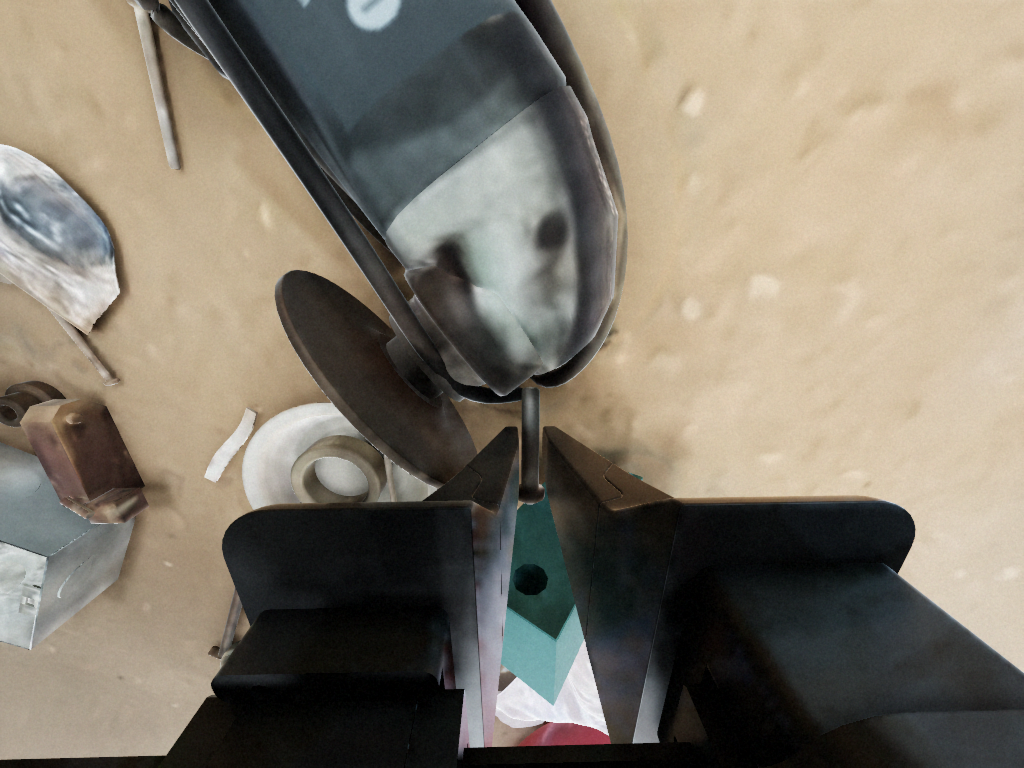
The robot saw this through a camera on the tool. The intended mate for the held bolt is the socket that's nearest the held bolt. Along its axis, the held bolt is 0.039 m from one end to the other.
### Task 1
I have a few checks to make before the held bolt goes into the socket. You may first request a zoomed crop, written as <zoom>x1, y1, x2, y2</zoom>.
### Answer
<zoom>410, 360, 690, 640</zoom>
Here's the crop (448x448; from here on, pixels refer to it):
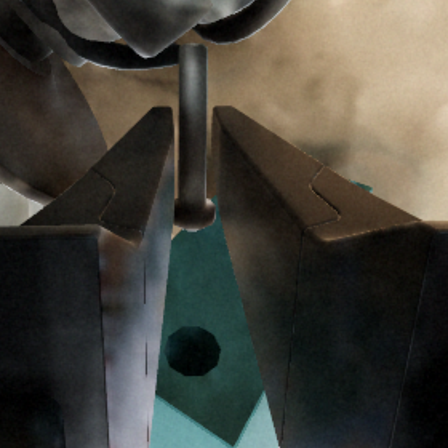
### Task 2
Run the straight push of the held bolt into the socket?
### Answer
No. Swing the held bolt's tail end 12.2° toward the camera, pivoting on its leading end. Shift the held bolt 3.8 mm toward the camera. Then slide it straight in.
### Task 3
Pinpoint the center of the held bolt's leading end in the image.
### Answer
(191, 224)
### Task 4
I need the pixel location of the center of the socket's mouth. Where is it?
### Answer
(192, 350)
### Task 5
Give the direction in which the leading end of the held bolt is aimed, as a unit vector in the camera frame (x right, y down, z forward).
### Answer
[0.00, 0.99, 0.14]
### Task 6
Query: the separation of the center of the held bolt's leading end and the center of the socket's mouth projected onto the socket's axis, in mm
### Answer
32.1 mm
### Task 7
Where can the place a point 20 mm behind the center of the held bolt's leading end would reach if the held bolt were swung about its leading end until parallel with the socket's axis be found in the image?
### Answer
(192, 142)
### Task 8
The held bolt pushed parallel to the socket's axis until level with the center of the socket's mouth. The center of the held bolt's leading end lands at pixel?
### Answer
(191, 335)
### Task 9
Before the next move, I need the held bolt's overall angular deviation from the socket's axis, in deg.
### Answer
12.2°
